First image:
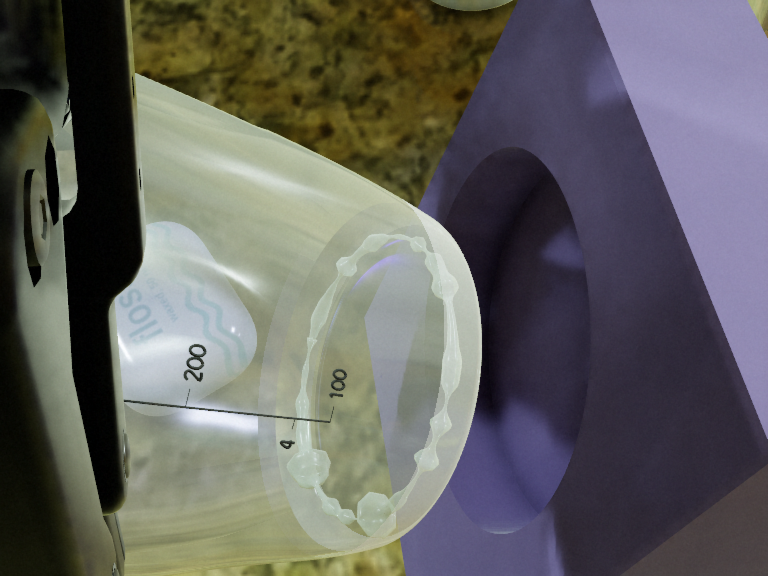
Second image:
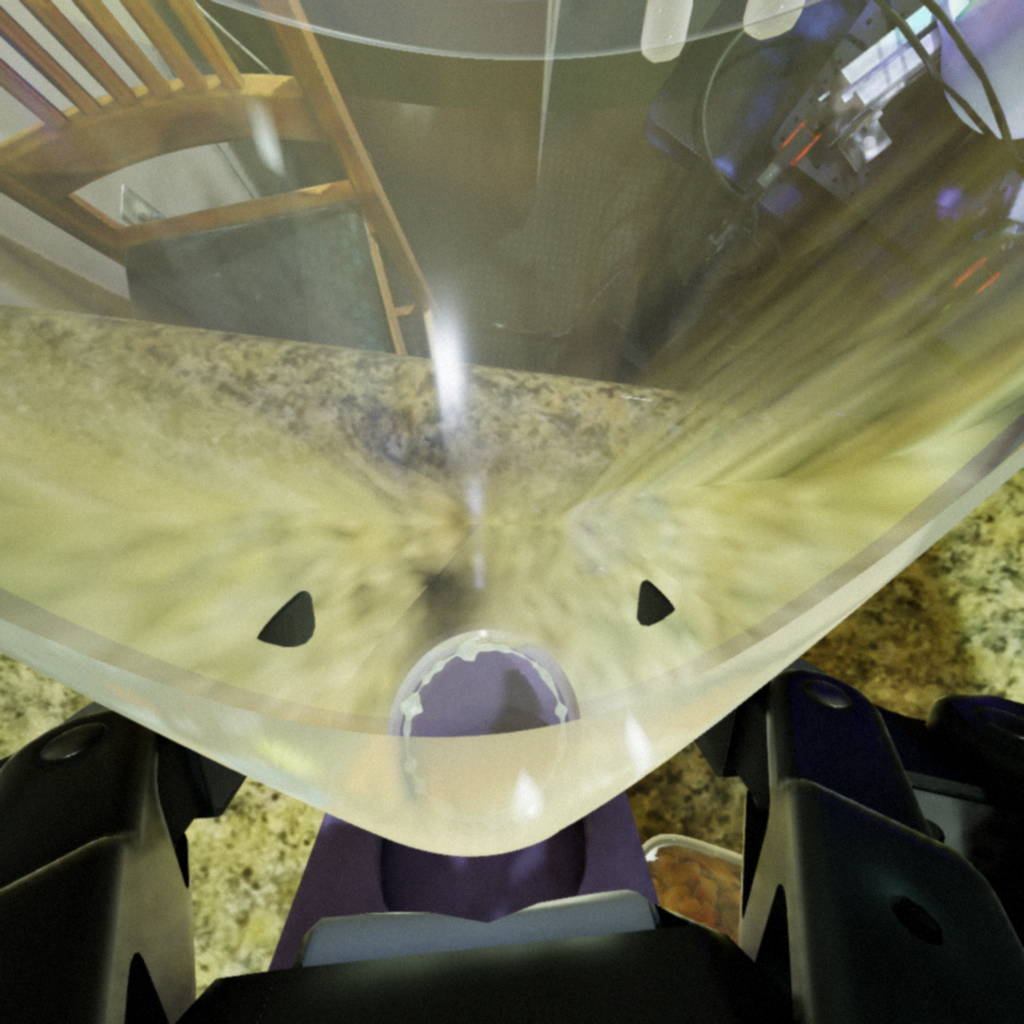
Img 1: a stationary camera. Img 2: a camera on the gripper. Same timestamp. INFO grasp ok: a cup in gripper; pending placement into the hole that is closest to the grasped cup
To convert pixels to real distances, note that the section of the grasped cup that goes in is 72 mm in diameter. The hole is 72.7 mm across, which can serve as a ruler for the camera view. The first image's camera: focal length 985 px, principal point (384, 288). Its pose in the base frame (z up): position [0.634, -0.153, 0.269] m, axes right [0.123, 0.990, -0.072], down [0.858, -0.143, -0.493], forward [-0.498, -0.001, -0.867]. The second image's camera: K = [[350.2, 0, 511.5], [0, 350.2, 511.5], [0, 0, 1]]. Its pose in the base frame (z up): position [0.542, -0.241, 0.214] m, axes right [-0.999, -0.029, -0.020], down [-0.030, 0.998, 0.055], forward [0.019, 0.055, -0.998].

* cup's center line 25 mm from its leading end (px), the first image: (277, 359)
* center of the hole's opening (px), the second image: (484, 798)
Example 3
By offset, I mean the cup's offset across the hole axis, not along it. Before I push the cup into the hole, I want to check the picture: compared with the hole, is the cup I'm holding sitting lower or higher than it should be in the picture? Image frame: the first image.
lower
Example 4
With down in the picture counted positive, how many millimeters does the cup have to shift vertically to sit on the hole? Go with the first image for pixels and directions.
-8 mm
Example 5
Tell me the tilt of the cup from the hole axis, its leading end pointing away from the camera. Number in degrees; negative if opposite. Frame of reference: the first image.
13
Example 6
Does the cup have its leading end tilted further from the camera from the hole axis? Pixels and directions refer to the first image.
yes
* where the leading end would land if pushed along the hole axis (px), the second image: (486, 750)
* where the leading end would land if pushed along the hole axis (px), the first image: (462, 380)
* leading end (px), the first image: (388, 379)
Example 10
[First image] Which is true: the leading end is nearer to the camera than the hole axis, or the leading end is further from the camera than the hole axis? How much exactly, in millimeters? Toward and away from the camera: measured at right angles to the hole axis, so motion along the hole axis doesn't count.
14 mm further
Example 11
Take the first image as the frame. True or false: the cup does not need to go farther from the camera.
True
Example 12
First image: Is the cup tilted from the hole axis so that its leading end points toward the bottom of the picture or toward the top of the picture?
down
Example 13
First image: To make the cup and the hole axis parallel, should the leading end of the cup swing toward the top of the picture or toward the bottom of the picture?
up
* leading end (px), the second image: (485, 723)
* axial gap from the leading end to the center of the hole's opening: 16 mm
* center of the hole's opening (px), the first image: (492, 339)
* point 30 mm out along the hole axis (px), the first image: (342, 333)
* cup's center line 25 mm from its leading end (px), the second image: (484, 693)
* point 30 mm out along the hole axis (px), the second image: (483, 744)
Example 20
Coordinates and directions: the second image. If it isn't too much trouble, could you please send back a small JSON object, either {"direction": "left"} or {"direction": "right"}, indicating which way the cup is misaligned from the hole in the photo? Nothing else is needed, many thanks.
{"direction": "right"}
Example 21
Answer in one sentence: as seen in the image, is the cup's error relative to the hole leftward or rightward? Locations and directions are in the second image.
Its error is rightward.
